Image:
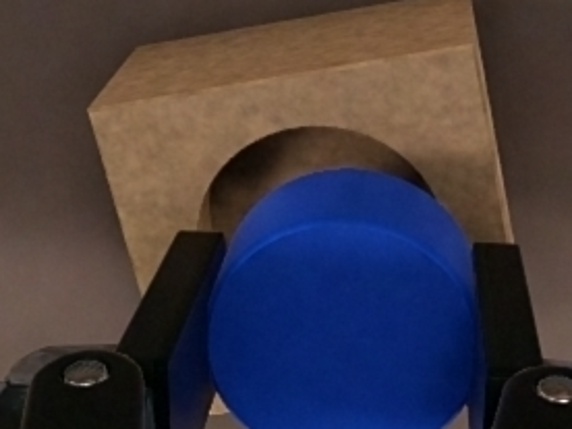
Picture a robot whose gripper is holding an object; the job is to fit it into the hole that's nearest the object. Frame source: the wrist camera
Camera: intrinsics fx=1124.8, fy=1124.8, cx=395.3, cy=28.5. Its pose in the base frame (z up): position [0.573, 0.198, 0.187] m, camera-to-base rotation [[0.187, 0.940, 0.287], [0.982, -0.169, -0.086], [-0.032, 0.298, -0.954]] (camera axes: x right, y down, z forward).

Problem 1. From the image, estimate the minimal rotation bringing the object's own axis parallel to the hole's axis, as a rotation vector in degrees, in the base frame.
[1, 2, 0]
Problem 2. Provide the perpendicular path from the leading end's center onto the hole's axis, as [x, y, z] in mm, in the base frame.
[-3.9, -4.5, 0.0]
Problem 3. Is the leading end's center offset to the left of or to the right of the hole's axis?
Right
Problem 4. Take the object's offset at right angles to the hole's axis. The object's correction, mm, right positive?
-6 mm
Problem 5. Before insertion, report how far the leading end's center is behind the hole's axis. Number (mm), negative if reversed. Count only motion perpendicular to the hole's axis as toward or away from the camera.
2
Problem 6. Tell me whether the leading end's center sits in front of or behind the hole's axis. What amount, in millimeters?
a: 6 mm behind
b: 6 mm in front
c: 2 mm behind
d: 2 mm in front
c
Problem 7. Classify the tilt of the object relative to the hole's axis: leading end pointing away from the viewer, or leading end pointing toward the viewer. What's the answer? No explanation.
Away
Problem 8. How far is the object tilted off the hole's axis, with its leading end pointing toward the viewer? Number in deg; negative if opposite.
-2.2
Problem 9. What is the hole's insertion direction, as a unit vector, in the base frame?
[0.00, 0.00, -1.00]
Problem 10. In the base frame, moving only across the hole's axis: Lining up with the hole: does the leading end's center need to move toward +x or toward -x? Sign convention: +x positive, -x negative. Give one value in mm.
-4
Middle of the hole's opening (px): [320, 241]
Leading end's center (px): [350, 287]
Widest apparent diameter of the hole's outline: 249 px
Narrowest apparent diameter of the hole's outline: 222 px
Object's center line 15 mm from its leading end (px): [343, 340]
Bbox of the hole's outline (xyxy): [196, 125, 445, 349]
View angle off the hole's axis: 28.6°
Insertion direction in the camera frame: [0.03, -0.30, 0.95]
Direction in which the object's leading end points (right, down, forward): [0.03, -0.26, 0.97]
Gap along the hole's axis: 9 mm
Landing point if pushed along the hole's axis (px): [354, 259]
